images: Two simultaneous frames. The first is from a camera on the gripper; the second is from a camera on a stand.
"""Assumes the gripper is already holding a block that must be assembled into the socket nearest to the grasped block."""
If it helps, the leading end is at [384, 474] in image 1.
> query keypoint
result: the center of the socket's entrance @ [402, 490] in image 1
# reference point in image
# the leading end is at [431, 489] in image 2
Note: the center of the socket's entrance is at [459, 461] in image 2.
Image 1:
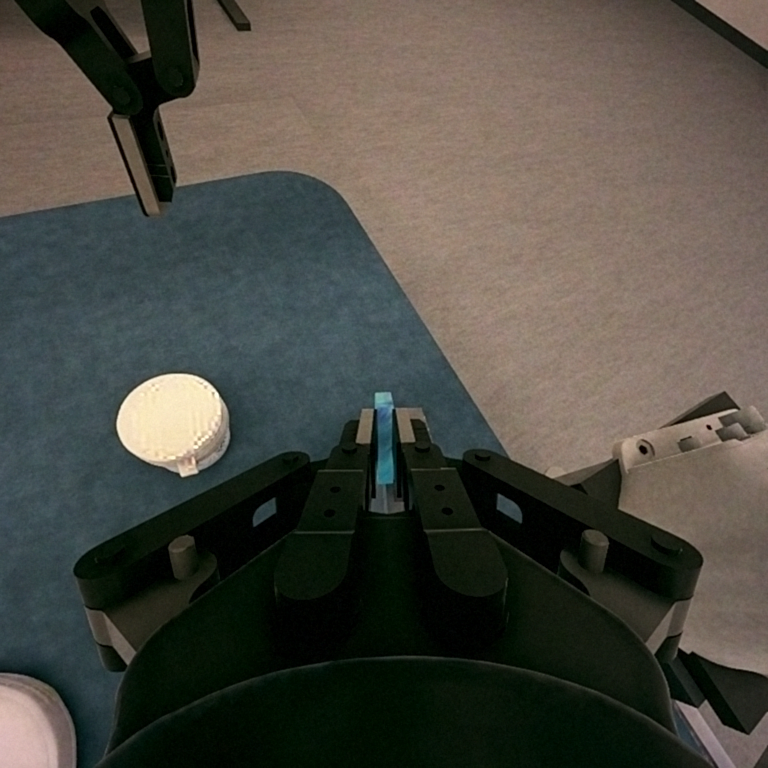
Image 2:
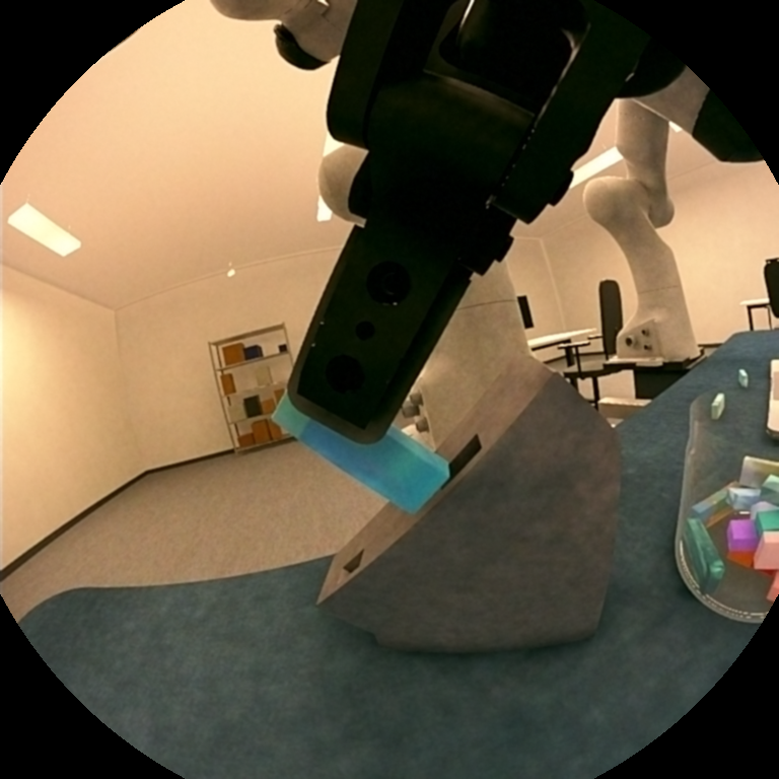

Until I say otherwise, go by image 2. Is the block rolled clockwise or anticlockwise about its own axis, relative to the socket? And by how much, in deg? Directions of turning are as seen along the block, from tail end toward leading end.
1° anticlockwise
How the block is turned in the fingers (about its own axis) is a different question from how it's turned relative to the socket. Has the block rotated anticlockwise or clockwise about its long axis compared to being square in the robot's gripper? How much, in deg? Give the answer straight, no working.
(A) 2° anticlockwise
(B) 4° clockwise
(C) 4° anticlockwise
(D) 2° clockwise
C
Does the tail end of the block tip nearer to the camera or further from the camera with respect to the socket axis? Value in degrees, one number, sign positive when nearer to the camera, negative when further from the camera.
0
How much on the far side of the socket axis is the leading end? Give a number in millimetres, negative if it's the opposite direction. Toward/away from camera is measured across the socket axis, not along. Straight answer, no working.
-4.6
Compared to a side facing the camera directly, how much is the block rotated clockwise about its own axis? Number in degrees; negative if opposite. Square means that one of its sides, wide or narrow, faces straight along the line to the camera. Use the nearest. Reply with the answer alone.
28
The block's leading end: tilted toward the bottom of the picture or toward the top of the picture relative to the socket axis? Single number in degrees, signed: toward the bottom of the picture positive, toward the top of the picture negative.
0
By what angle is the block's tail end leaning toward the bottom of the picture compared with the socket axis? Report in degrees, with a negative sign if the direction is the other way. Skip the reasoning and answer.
0
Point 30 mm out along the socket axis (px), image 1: [403, 437]
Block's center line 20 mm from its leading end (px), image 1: [384, 440]
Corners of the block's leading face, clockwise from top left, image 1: [375, 466], [390, 465], [393, 483], [377, 484]
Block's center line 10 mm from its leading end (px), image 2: [398, 468]
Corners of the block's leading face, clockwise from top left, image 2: [448, 461], [450, 477], [413, 515], [414, 498]
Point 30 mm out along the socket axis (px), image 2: [366, 397]
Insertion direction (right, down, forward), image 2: [0.81, 0.58, 0.06]
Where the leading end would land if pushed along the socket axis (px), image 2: [444, 497]
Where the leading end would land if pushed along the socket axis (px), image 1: [384, 481]
